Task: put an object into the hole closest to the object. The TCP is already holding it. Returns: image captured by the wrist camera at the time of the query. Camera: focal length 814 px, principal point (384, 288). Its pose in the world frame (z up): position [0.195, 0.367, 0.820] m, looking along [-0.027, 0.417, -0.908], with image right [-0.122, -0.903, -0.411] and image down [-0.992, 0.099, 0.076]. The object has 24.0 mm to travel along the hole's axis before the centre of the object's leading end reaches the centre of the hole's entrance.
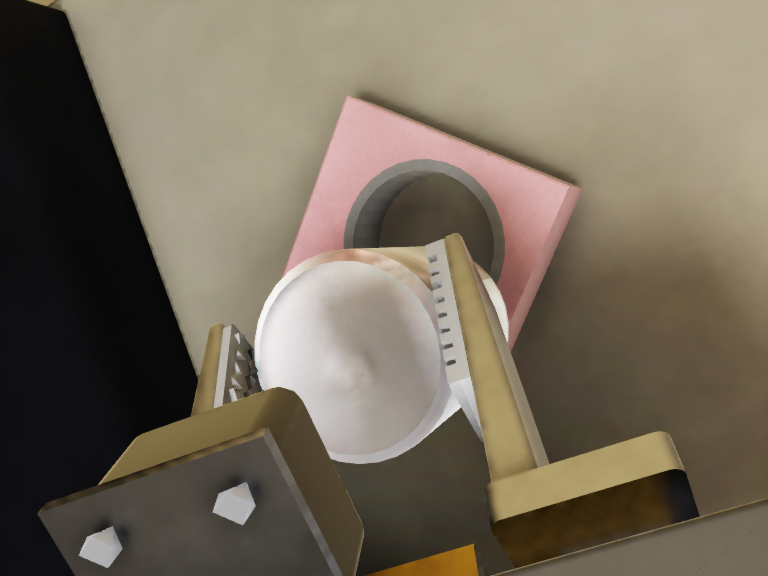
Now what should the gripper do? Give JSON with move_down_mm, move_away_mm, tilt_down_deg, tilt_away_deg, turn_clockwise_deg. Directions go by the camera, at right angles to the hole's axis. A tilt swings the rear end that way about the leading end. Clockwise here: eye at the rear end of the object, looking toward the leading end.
{"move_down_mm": -23.3, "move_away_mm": 7.5, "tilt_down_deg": 0, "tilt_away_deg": 5, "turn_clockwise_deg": 0}
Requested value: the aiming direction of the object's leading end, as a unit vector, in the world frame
[0.00, 0.08, -1.00]
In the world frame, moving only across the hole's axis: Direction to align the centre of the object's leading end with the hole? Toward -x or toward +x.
+x
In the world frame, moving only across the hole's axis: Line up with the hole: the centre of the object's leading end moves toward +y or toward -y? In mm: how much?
9.4 mm +y
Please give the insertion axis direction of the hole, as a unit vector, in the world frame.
[0.00, 0.00, -1.00]
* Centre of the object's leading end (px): (429, 326)
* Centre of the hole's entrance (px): (420, 246)
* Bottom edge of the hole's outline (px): (435, 321)
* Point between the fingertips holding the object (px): (353, 319)
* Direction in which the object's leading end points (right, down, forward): [0.34, -0.06, 0.94]
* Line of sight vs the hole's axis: 22°
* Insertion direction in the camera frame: [0.41, -0.08, 0.91]
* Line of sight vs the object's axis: 18°
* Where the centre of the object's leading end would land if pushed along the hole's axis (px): (458, 317)
